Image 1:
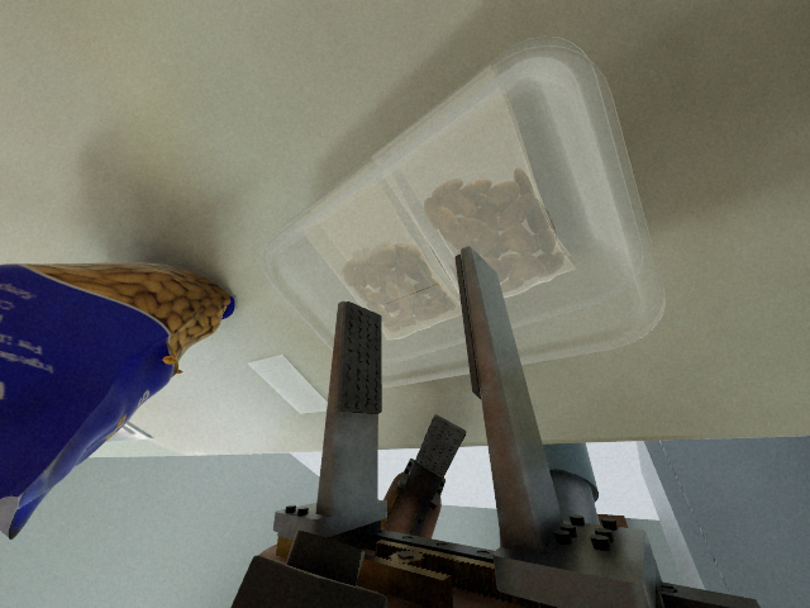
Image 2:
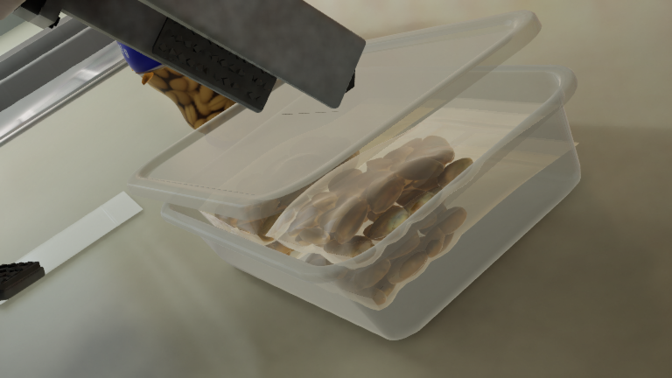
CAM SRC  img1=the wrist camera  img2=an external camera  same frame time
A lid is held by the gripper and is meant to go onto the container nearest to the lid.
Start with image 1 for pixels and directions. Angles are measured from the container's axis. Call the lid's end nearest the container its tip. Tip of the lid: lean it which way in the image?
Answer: Left
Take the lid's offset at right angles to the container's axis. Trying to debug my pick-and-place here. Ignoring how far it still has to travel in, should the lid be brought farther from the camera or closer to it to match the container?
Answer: Closer
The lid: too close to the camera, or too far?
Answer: Too far
